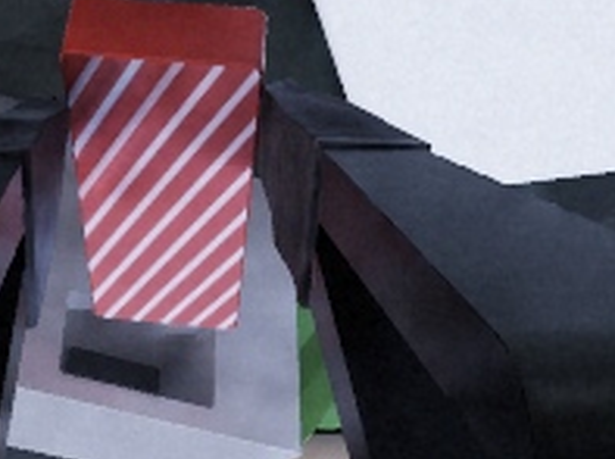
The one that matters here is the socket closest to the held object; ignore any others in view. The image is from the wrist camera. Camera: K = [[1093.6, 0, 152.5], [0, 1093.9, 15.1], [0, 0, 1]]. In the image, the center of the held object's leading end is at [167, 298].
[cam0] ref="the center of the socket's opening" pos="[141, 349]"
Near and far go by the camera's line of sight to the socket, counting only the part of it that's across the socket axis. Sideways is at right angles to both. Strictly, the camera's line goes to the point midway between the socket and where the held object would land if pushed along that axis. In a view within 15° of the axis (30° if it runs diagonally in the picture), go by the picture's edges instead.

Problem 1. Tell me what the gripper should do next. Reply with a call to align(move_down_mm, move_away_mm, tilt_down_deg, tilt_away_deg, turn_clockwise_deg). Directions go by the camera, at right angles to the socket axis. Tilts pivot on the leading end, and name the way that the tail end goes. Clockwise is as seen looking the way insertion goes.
align(4.1, -3.9, 19, 20, -3)

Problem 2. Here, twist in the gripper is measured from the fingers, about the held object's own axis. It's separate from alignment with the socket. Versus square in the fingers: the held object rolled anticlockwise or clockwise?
clockwise

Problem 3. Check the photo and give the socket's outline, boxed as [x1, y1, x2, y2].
[58, 289, 215, 409]

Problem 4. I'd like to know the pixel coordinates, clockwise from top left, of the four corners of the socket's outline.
[68, 289], [215, 328], [213, 409], [58, 372]

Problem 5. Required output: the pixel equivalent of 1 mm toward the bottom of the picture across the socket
5.7

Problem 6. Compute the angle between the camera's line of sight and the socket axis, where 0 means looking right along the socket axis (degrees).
33.2°

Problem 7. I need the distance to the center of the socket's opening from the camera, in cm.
20.7 cm

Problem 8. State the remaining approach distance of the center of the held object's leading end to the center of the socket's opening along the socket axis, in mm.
10.4 mm

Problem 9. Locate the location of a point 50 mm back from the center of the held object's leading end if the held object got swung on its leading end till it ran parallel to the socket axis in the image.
[325, 170]

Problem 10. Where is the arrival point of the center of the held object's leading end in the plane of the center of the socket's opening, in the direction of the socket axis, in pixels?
[141, 319]

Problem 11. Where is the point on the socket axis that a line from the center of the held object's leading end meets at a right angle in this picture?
[167, 329]

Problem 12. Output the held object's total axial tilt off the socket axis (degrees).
27.6°
